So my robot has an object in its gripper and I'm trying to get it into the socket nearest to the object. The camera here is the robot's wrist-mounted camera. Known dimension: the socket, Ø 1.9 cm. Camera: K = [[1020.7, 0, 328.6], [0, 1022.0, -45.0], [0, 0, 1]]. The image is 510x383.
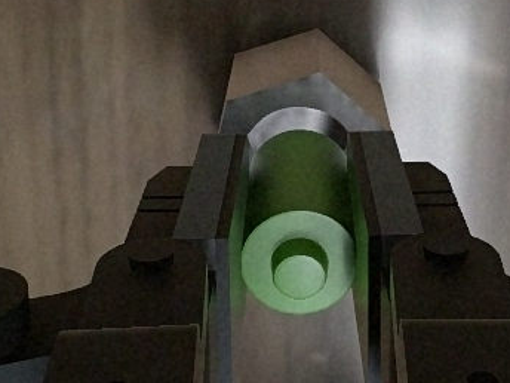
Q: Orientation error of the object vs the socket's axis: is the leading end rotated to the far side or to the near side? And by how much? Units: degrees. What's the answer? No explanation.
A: Near side, 4.9°

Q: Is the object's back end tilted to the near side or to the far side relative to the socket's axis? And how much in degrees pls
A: Far side, 4.9°

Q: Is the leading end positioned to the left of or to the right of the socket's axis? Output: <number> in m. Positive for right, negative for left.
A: 0.0002

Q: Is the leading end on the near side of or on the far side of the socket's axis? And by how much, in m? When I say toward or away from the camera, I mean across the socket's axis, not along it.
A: Far side, 0.0004 m

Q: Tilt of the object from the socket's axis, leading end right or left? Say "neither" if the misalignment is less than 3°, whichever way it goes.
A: neither

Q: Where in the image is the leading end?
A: (299,174)

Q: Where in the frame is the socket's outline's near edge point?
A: (299,106)

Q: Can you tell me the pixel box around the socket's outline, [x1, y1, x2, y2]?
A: [240, 106, 357, 216]

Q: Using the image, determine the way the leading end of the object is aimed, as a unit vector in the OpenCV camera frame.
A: [-0.03, -0.29, 0.96]

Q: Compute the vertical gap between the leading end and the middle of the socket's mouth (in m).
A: 0.0039 m

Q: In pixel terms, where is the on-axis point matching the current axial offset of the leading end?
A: (298,172)

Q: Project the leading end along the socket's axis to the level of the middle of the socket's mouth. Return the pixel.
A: (299,164)
